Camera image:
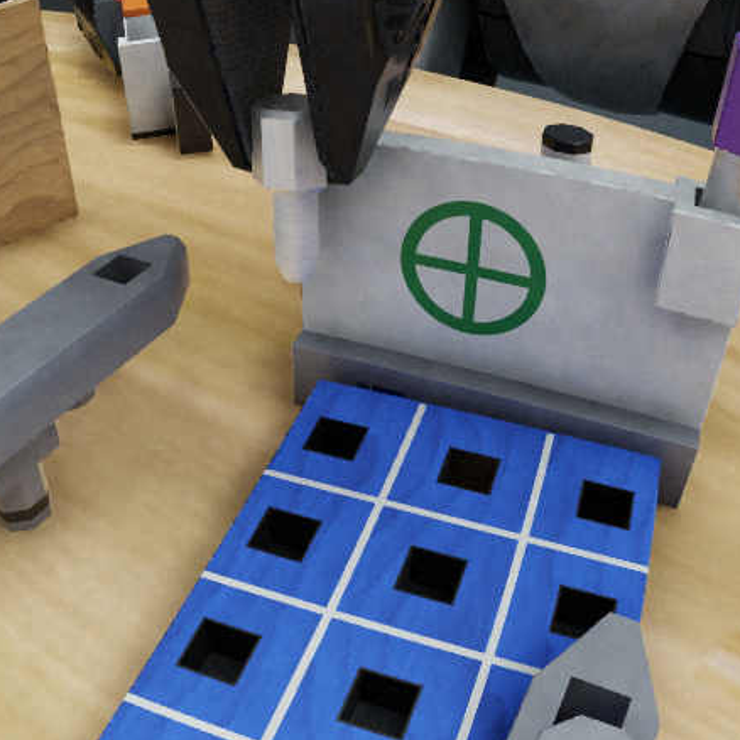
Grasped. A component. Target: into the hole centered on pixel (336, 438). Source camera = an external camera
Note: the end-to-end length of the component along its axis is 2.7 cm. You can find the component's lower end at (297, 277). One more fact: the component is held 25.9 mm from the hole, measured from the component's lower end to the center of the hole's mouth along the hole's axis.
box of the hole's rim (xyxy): [304, 418, 367, 459]
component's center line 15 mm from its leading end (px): (294, 183)
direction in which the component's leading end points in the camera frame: [0.08, 0.80, 0.59]
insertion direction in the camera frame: [0.11, 0.75, 0.65]
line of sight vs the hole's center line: 48.5°
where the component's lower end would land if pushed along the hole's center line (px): (301, 411)
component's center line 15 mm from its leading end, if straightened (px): (292, 186)
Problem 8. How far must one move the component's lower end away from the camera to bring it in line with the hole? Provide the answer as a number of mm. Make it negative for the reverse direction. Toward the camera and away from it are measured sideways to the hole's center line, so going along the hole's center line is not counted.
-7
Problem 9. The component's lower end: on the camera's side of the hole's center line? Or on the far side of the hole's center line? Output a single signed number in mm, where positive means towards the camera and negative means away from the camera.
-7
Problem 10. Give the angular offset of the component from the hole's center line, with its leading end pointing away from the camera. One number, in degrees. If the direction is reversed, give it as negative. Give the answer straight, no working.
-4.4
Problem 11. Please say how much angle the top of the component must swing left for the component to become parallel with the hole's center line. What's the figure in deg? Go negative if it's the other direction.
1.0
